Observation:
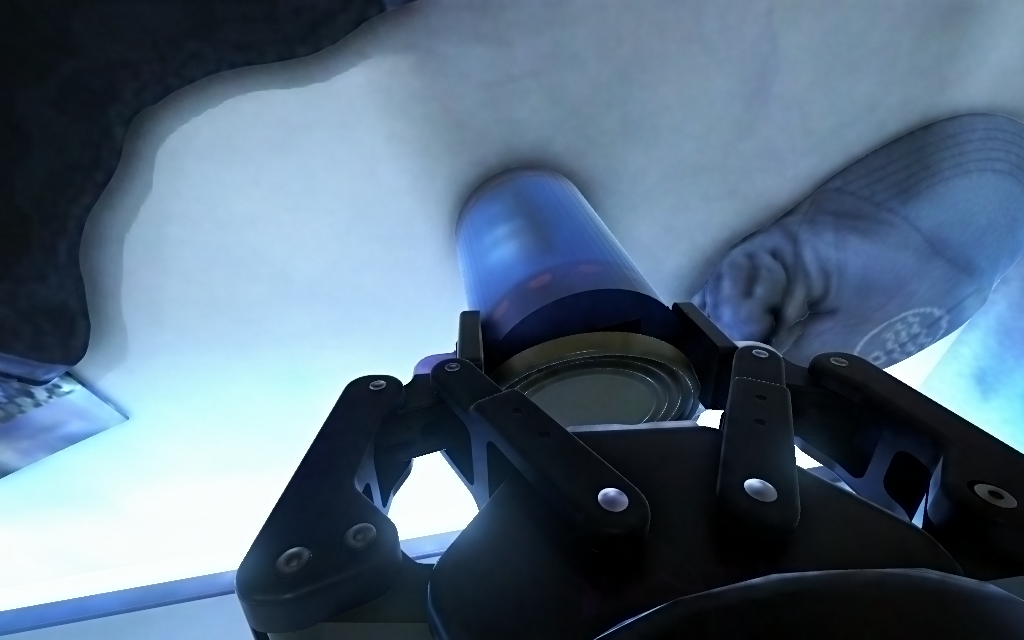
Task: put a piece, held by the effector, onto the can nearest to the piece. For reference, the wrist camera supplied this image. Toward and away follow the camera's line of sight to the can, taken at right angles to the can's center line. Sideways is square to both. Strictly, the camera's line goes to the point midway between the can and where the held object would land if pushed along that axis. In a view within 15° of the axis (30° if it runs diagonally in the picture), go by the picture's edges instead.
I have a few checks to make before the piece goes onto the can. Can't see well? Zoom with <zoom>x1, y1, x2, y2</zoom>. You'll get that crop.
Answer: <zoom>390, 180, 780, 570</zoom>
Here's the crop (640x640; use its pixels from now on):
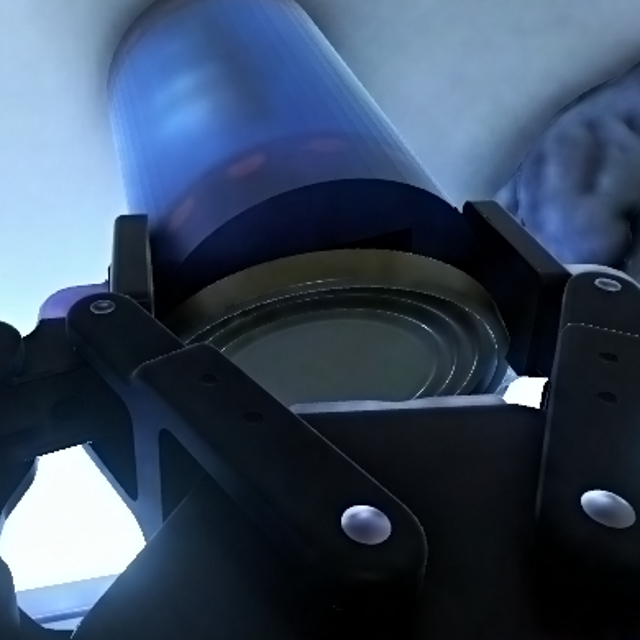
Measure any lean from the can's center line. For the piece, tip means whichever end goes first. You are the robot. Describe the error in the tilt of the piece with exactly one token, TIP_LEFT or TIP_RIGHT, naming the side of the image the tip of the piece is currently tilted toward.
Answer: TIP_RIGHT
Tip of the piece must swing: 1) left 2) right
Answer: 1
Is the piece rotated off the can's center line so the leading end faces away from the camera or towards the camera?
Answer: towards
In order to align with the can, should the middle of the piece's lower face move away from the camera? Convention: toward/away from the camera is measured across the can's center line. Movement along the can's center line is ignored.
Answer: no
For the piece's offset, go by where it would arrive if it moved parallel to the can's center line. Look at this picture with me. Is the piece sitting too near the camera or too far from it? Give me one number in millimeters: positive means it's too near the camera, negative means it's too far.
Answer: -4 mm
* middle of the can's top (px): (320, 321)
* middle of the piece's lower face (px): (318, 365)
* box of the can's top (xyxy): [151, 179, 484, 429]
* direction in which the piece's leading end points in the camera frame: [-0.07, -0.73, 0.68]
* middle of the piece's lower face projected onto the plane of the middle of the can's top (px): (307, 338)
